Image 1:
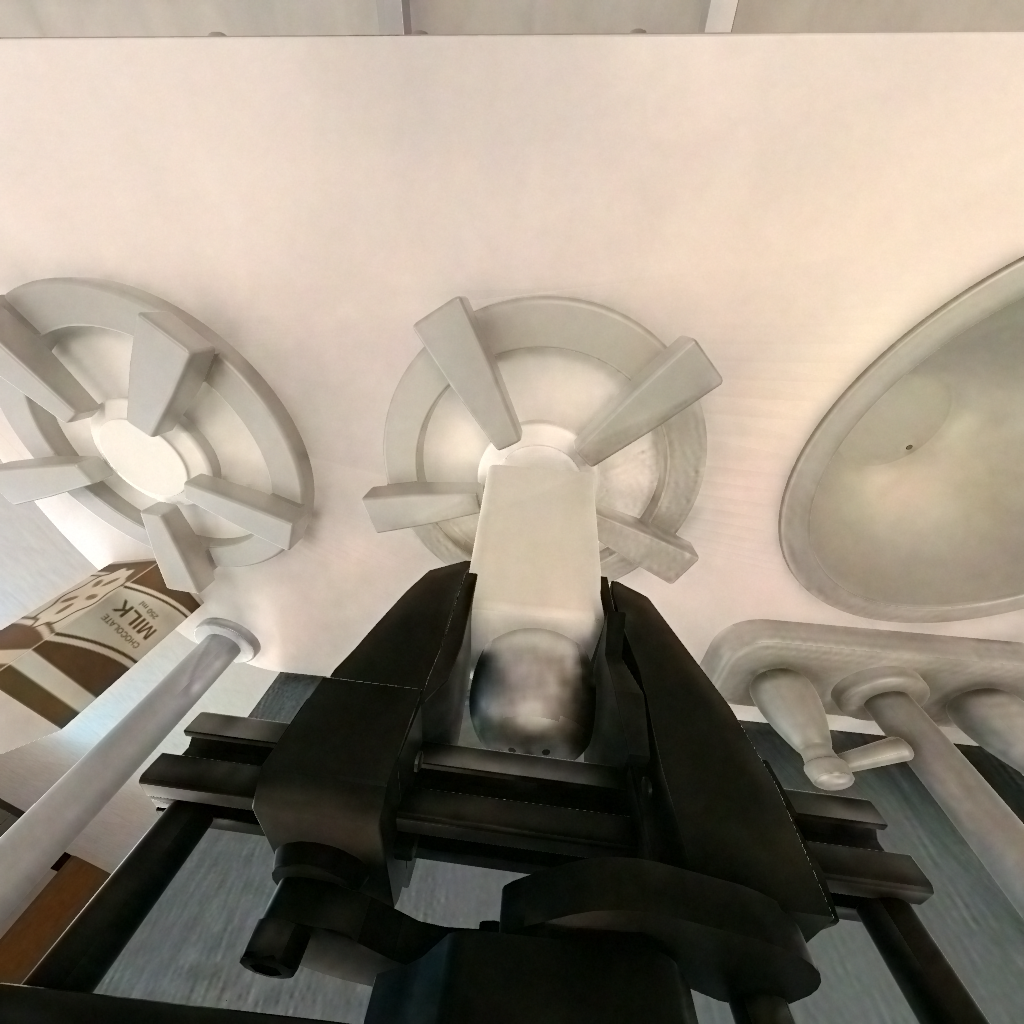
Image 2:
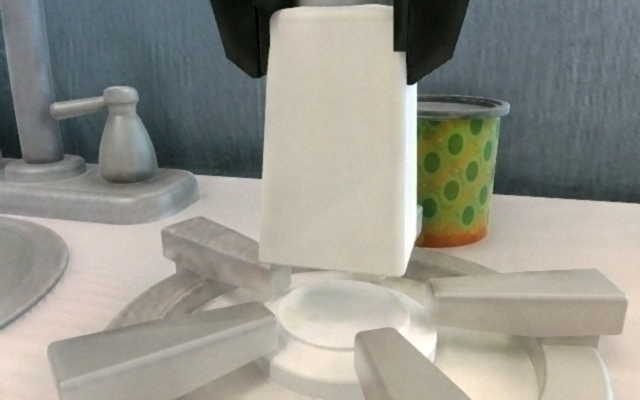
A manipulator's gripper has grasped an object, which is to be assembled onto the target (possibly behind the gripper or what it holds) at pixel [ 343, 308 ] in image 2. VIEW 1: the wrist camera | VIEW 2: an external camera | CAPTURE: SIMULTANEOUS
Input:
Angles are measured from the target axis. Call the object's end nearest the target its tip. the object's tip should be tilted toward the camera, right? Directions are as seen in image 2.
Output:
no

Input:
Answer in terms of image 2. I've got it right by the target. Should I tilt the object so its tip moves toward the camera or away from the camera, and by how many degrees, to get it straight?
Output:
Tip away from the camera, 4°

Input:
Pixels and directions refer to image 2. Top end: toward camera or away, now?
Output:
away
